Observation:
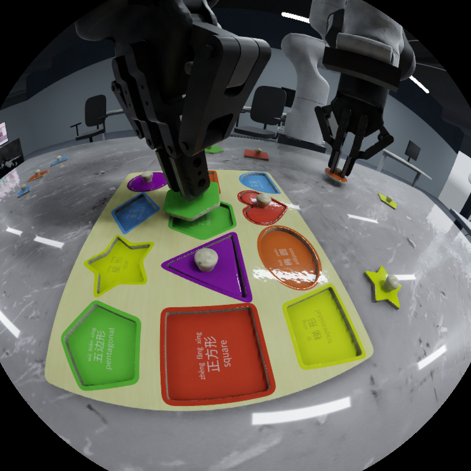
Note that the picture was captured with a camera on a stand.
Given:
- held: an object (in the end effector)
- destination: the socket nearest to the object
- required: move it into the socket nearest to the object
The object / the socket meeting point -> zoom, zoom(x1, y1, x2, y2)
zoom(130, 130, 280, 280)
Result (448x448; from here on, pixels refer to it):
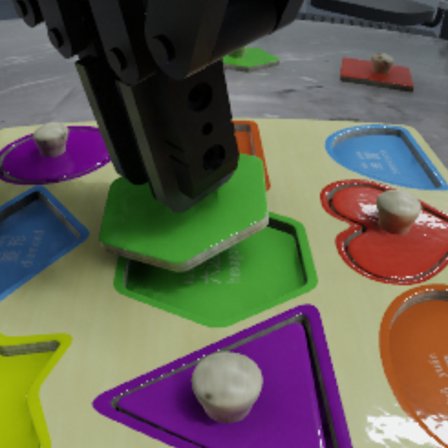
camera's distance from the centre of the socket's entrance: 14.7 cm
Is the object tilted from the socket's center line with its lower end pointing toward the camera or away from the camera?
away
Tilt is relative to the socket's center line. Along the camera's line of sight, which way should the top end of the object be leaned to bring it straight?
Away from the camera
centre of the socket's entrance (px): [214, 252]
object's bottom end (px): [185, 205]
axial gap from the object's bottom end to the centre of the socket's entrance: 9 mm
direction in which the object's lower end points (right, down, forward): [0.05, 0.62, 0.78]
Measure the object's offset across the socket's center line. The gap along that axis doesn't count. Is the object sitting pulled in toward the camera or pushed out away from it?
Pushed out away from the camera, 10 mm.
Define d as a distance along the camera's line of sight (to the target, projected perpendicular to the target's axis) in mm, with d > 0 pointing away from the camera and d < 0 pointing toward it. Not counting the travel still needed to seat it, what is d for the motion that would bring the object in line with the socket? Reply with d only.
-10
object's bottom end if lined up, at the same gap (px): [214, 224]
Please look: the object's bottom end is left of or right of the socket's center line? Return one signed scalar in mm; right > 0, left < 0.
-8
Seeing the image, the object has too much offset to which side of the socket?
The left
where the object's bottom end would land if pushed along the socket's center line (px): [186, 232]
